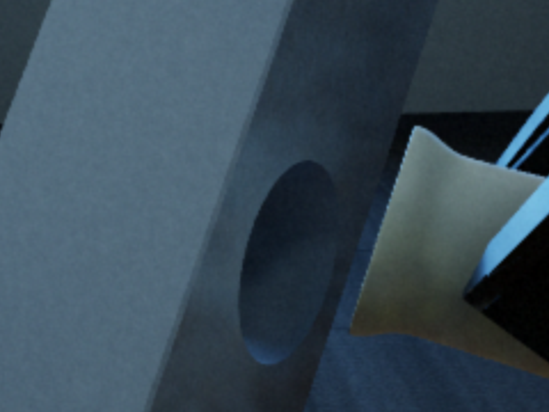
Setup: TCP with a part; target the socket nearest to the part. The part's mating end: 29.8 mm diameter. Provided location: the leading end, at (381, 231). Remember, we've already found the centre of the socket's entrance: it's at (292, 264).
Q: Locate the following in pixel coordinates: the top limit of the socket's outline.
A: (315, 161)
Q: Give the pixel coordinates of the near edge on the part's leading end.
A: (379, 230)
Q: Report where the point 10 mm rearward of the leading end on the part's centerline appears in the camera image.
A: (455, 252)
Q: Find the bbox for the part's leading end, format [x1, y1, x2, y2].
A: [347, 125, 415, 333]
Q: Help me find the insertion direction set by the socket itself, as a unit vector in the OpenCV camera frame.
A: [-0.78, -0.21, 0.60]
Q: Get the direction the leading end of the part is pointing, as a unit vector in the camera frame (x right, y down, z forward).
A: [-0.91, -0.30, 0.29]
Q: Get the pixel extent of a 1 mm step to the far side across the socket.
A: 2.9
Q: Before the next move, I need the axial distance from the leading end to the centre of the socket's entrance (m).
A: 0.013 m
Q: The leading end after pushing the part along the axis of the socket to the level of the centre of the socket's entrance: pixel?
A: (296, 215)
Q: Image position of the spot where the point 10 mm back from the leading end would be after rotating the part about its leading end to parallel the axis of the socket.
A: (454, 244)
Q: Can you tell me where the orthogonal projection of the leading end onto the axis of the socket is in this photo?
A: (375, 282)
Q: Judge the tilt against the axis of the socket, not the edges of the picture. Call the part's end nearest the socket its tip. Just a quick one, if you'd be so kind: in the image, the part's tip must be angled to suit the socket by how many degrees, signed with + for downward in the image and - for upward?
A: +5°
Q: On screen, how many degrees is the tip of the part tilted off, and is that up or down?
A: 5°, up
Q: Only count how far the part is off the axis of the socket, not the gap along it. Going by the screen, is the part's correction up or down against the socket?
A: The correction is down on the screen.
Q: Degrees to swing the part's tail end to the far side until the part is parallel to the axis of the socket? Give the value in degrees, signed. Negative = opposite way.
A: -19
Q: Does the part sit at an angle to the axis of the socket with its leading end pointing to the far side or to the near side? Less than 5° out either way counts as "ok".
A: near side
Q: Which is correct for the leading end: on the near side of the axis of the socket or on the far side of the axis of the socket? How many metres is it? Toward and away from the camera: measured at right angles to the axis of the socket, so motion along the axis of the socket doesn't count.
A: near side, 0.003 m
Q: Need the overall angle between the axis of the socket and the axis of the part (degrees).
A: 20°
